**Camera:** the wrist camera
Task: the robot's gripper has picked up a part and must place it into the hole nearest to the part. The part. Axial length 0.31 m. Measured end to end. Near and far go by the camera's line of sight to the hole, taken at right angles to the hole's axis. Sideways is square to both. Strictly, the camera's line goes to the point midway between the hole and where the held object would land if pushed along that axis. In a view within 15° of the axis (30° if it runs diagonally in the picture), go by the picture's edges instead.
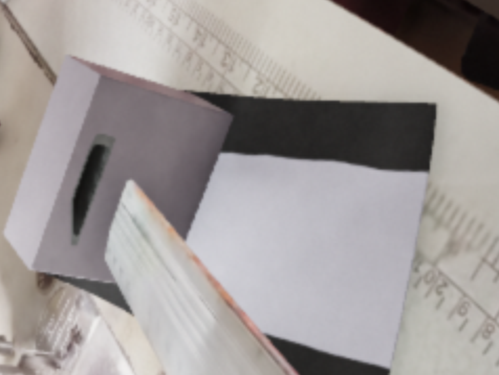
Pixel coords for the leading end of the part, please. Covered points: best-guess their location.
(116, 219)
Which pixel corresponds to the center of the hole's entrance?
(85, 190)
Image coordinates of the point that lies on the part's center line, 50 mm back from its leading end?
(151, 273)
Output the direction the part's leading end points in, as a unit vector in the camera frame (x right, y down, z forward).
[-0.25, -0.14, 0.96]
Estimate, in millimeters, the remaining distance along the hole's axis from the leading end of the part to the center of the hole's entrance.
12.1 mm
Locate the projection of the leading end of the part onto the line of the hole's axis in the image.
(99, 203)
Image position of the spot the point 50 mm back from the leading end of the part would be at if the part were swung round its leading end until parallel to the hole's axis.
(189, 286)
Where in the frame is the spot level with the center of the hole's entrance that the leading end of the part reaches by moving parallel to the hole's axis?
(102, 205)
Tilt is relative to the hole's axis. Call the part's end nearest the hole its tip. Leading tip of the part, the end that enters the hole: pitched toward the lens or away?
Away
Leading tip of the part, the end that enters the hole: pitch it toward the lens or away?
Toward the lens
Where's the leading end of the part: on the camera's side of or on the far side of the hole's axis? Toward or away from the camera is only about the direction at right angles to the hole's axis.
far side
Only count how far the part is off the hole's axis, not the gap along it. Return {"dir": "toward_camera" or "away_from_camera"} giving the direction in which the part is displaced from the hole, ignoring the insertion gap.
{"dir": "away_from_camera"}
